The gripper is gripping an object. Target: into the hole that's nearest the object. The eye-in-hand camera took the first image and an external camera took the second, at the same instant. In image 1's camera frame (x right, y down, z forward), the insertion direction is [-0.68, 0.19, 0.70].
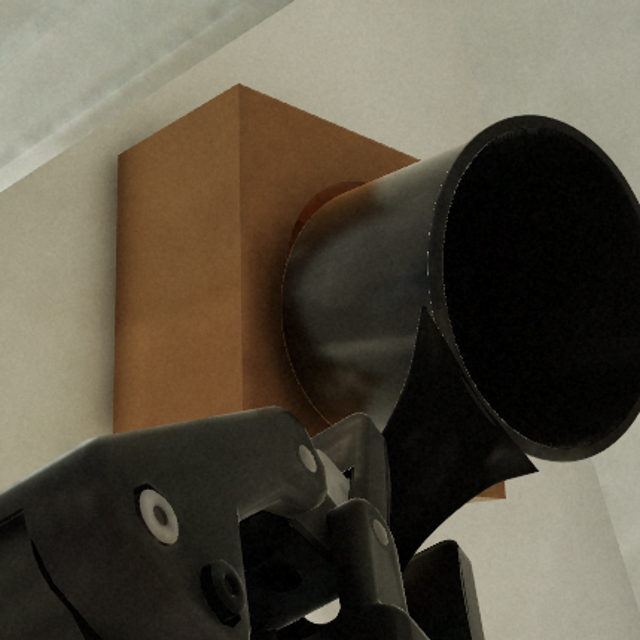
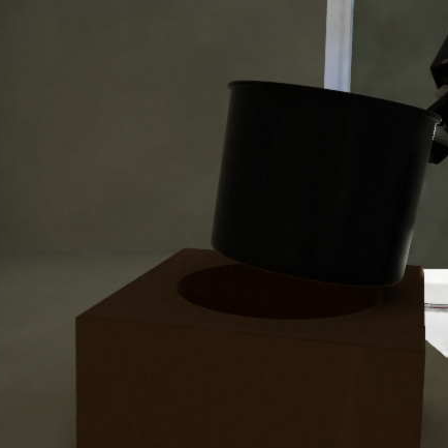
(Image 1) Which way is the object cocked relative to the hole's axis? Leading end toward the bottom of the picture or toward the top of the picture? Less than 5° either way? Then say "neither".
neither
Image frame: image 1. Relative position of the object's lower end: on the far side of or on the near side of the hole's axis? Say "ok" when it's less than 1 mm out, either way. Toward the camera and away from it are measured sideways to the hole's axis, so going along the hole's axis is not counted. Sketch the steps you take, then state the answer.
Image 1: leading end at (382, 319), hole at (381, 307)
Image 2: leading end at (304, 265), hole at (278, 287)
Let g be the gap along the axis, d the offset away from image 1's camera, and s the offset downward in image 1
s ≈ 3.3 mm
In image 1 it looks -0.8 mm out along the axis: 0.77 g + 0.64 d = -0.8
In image 2 it looks 9.1 mm across the axis (right is positive): -0.98 d - 0.18 s = 9.1
Solving: g = 7.2 mm, d = -9.9 mm
=> Near side
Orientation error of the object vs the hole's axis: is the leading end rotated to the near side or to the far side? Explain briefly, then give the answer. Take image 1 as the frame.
If it were straight, the object would be seen about 50° from end-on
It's seen about 41° from end-on
Its back end leans 50 - 41 = 9° to the near side, so its leading end points to the far side
=> Far side
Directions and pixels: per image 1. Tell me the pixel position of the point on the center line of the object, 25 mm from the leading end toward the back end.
(447, 307)
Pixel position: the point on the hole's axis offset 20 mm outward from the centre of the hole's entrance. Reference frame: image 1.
(437, 290)
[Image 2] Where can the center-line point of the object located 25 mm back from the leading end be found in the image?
(316, 198)
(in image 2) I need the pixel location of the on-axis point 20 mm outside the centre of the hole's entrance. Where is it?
(280, 232)
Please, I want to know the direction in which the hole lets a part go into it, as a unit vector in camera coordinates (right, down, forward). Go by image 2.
[-0.02, 0.99, 0.12]
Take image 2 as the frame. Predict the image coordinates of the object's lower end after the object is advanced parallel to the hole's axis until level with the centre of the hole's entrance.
(303, 284)
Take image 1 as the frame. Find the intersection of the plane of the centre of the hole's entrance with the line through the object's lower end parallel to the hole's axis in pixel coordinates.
(363, 325)
